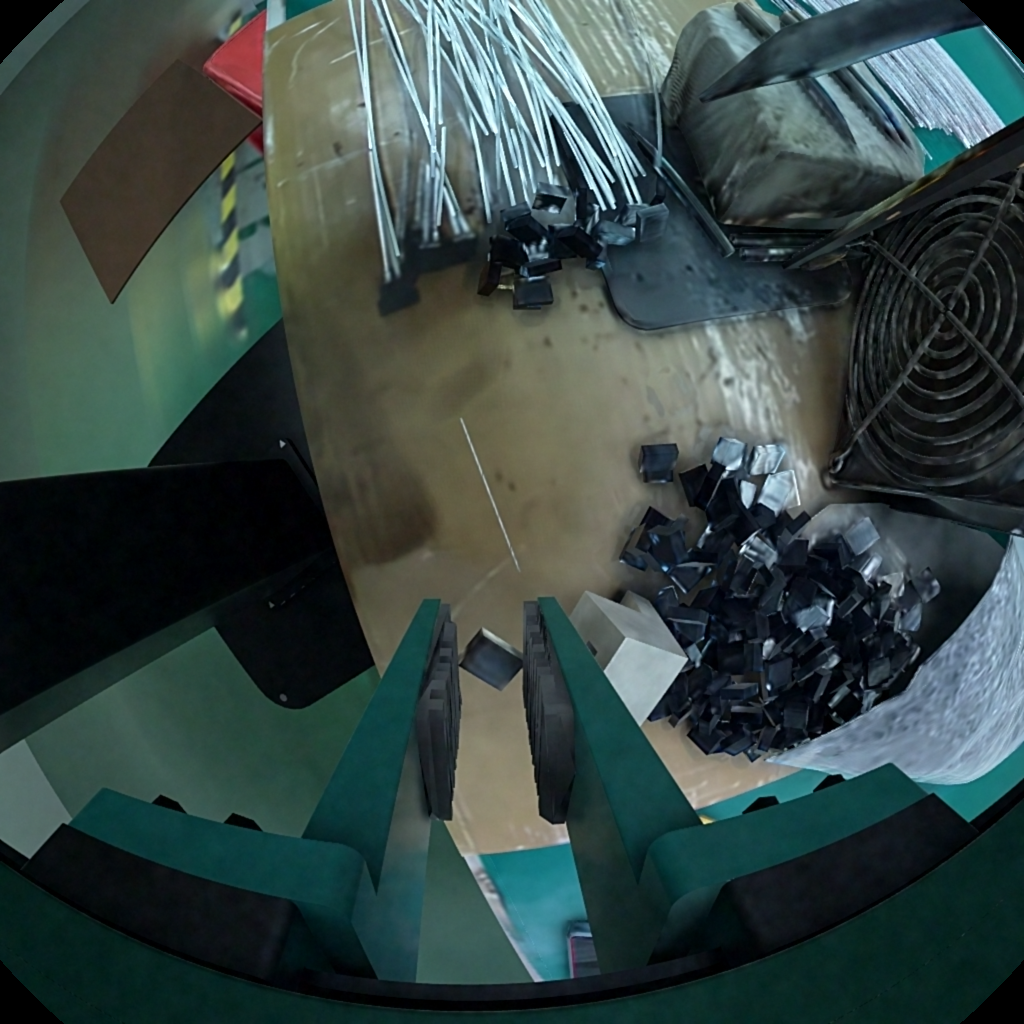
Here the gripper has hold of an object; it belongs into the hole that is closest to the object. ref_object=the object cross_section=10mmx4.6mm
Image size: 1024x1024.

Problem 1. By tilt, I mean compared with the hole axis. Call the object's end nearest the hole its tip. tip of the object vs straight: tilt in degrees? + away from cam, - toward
-3°
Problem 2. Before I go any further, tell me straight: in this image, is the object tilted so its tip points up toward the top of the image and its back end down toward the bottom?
No
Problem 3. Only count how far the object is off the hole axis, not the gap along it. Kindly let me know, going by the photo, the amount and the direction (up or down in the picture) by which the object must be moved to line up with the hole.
Up, 8 mm
